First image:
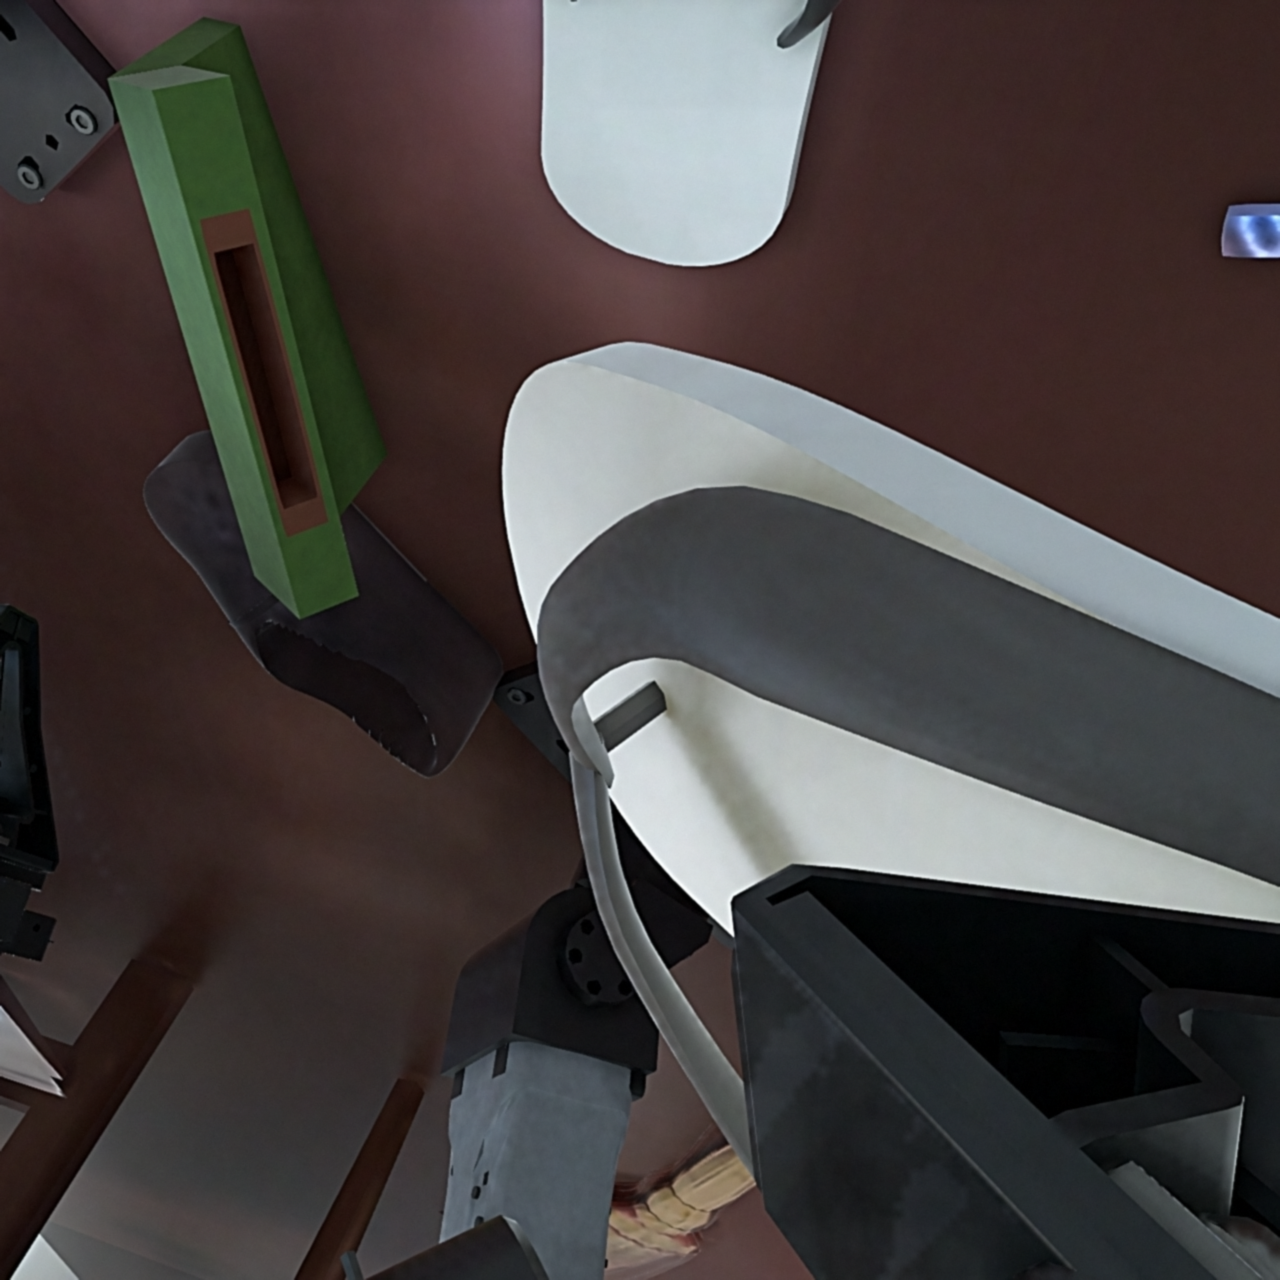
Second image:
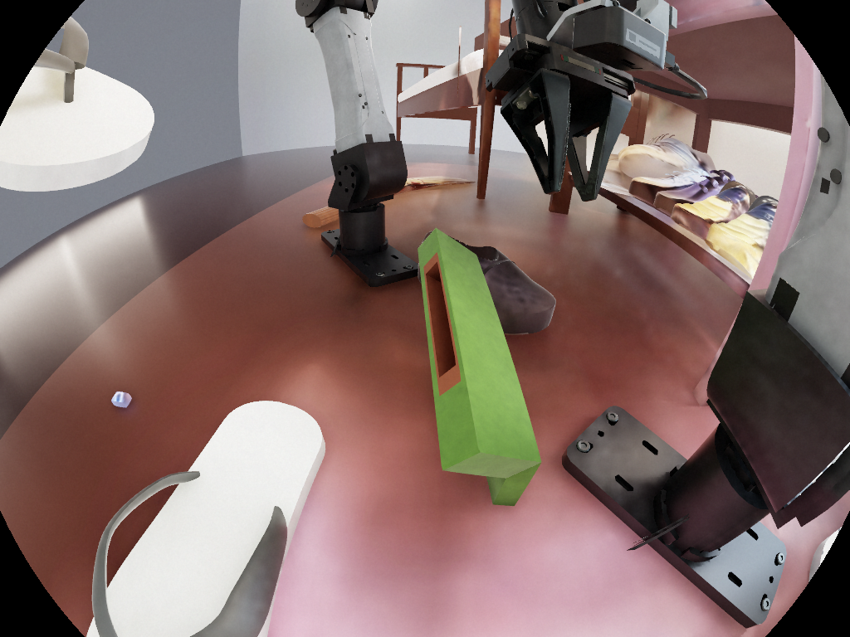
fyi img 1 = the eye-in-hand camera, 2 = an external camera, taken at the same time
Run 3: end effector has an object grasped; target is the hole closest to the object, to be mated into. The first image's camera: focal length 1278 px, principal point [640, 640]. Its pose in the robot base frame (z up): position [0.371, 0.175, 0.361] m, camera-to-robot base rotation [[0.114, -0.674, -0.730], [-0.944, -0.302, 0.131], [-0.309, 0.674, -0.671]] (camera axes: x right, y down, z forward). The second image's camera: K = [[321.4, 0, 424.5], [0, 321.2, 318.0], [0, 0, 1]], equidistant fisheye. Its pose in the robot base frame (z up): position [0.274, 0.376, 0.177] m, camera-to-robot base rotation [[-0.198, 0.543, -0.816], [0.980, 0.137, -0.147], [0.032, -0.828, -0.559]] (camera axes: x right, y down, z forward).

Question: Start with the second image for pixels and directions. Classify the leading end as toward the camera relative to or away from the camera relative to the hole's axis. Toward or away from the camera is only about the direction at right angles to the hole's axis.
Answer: Toward

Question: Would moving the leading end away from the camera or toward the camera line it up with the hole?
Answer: Away

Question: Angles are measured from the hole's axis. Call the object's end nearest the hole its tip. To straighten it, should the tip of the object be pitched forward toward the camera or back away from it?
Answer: The tip should be pitched forward toward the camera.

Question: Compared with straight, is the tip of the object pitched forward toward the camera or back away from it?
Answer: The tip is pitched back away from the camera.

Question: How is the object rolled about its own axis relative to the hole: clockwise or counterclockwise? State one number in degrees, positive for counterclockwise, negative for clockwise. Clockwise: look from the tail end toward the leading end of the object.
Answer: 1

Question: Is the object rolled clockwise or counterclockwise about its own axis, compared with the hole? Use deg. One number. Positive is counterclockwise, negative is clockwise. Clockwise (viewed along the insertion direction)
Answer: 1
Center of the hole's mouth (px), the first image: [269, 382]
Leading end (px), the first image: [539, 560]
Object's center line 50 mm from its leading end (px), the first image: [669, 640]
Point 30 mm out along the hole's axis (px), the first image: [308, 408]
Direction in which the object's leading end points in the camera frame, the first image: [-0.51, -0.32, 0.80]
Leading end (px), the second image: [134, 153]
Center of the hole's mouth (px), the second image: [438, 311]
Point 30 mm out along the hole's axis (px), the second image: [392, 287]
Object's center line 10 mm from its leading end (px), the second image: [118, 146]
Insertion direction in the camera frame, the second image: [0.79, 0.39, 0.47]
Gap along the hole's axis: 173.4 mm
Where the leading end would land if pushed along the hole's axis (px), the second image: [450, 313]
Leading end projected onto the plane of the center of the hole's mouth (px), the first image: [233, 360]

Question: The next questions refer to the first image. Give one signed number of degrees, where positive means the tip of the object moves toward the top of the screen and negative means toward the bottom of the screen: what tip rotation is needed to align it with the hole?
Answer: 6

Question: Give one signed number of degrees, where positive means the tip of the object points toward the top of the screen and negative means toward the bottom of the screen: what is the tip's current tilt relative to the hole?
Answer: -6
